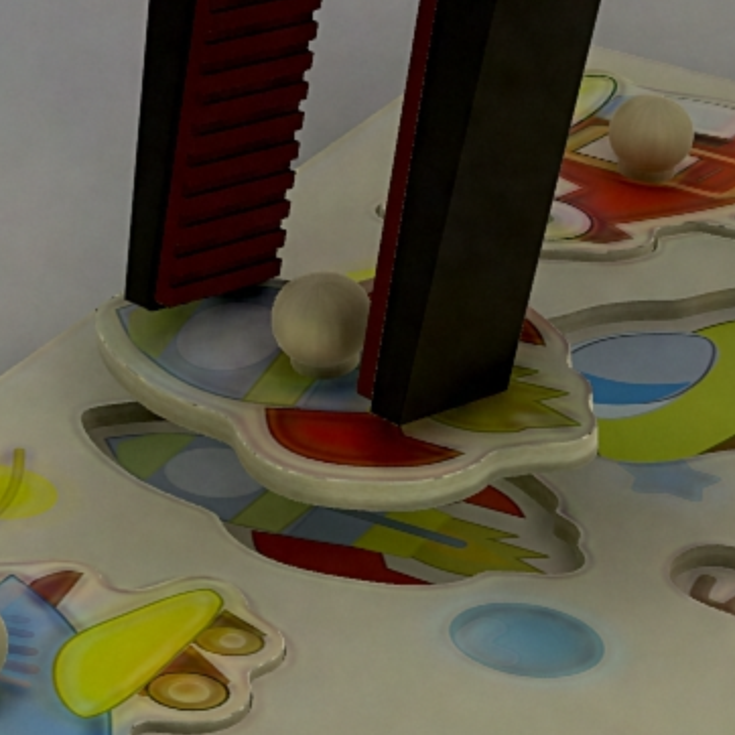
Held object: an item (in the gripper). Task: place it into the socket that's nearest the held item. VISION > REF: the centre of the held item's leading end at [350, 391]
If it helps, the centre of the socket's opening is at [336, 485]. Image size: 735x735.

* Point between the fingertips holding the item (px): [317, 323]
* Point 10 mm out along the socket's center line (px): [344, 416]
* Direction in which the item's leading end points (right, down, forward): [0.06, 0.79, 0.60]
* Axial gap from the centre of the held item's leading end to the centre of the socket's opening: 14 mm
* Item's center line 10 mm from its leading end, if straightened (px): [358, 320]
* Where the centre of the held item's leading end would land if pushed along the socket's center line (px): [340, 487]

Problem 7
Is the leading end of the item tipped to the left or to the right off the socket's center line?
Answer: Right

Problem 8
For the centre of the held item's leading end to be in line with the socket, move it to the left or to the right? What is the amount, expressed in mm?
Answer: 0 mm

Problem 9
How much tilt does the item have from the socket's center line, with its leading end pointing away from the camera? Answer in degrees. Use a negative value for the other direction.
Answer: 12

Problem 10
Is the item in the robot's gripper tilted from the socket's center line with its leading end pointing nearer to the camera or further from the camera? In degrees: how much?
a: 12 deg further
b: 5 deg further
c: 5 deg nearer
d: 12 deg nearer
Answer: a

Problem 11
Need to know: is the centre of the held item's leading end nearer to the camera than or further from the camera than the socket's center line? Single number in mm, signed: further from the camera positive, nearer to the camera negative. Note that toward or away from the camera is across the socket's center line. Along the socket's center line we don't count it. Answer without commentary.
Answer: 0
